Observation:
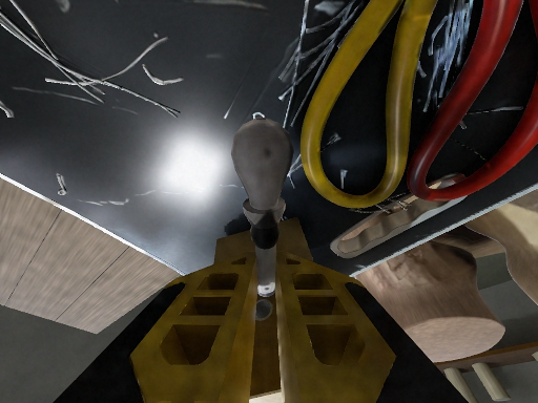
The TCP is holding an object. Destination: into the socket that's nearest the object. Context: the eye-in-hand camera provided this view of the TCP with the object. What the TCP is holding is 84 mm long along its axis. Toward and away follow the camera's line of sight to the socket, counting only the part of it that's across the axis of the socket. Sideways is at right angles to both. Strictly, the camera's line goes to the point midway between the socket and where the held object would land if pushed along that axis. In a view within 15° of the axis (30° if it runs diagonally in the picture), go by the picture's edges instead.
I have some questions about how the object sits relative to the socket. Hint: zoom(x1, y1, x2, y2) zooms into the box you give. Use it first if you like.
zoom(220, 240, 330, 350)
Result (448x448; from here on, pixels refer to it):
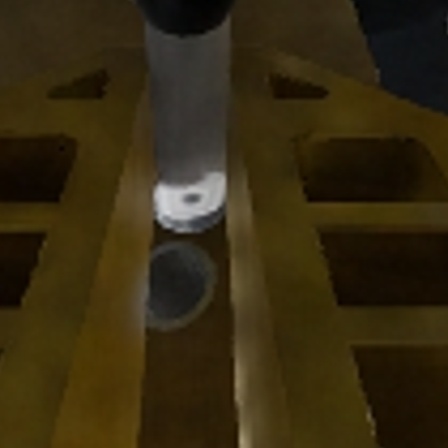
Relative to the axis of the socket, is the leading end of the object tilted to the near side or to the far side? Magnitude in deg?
far side, 7.4°
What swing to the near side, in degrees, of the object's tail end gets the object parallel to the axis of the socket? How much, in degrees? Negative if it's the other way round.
-7.4
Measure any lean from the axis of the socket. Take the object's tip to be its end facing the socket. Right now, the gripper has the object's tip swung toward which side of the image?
Left
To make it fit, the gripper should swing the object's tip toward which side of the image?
Right
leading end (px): (192, 217)
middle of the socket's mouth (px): (171, 284)
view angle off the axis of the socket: 30.4°
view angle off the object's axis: 29.0°
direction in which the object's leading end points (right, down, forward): [0.00, 0.80, 0.60]
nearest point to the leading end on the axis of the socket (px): (145, 238)
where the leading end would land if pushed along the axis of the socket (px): (215, 263)
